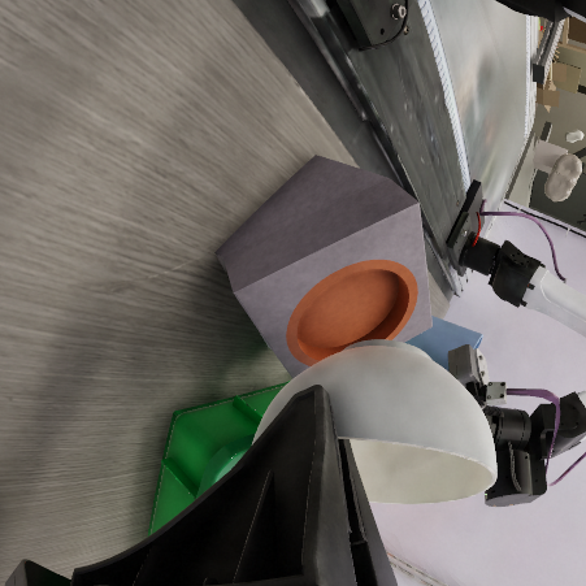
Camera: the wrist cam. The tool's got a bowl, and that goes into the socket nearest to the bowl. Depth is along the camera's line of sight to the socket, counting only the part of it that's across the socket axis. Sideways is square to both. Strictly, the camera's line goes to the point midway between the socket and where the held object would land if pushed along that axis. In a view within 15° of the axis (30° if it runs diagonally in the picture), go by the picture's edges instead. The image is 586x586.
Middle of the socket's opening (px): (355, 319)
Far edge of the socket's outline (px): (373, 347)
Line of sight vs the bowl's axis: 59 degrees
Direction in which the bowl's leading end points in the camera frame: [0.17, -0.70, 0.70]
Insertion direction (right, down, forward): [-0.41, -0.59, 0.70]
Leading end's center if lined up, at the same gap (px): (386, 366)
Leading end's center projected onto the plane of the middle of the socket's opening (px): (355, 319)

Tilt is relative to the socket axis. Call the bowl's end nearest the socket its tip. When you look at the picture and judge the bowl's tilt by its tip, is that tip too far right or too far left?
The tip is too far right.
